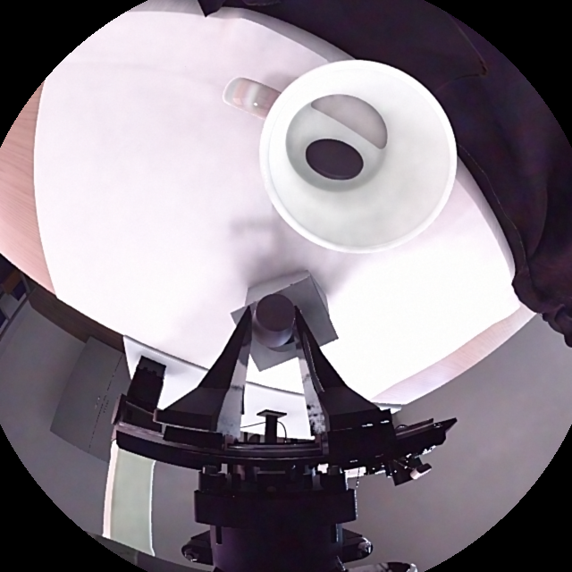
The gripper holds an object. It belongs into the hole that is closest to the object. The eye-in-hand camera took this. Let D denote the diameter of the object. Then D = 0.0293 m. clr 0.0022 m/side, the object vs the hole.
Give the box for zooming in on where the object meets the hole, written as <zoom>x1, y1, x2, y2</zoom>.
<zoom>220, 280, 320, 380</zoom>
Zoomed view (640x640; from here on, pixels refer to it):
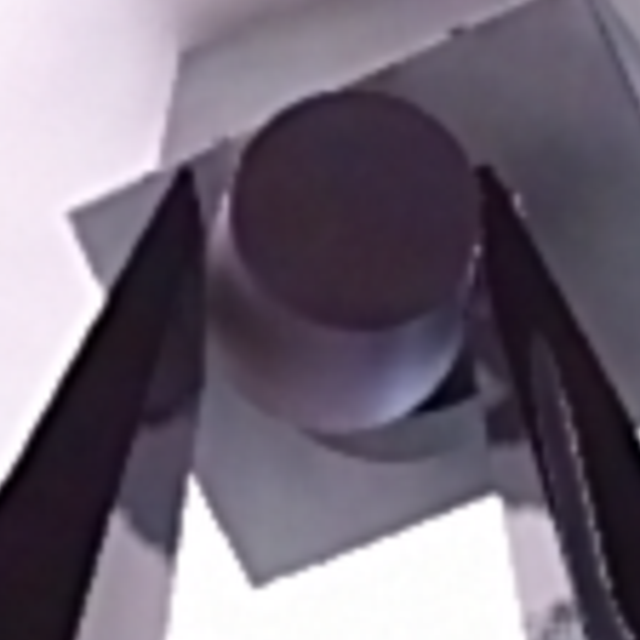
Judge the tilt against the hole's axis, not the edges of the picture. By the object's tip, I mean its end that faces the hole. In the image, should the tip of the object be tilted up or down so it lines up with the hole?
up
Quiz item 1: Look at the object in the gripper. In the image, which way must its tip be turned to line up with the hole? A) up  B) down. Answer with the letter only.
A
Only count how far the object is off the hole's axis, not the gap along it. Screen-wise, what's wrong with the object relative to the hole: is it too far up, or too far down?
It's too far up on the screen.
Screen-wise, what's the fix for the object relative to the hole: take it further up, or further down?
Take it further down on the screen.
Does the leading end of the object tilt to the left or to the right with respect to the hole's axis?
Left
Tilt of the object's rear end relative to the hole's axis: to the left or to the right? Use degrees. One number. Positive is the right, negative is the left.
10.5
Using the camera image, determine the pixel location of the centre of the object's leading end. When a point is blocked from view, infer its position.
[333, 297]
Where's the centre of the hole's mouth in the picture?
[387, 320]
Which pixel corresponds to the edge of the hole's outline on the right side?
[538, 322]
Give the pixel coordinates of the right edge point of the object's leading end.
[468, 304]
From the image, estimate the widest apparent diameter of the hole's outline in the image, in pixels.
299 px
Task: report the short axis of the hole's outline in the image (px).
288 px
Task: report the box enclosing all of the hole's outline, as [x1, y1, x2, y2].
[241, 173, 537, 462]
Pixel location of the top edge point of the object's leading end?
[328, 167]
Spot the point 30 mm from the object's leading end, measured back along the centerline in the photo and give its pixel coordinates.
[352, 221]
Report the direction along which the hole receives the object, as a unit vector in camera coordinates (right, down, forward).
[0.07, -0.01, 1.00]
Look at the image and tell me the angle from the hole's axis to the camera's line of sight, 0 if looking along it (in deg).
13.2 degrees
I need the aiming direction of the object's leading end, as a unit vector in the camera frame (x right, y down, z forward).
[-0.12, 0.40, 0.91]
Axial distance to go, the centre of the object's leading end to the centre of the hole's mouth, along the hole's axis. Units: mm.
Can't tell exactly when looking along the axis: roughly 0 to 15 mm. A look from the side would settle it.
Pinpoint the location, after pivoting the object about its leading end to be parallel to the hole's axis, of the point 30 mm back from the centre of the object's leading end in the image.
[286, 362]
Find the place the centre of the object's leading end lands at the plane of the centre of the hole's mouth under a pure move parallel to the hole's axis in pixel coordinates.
[341, 285]
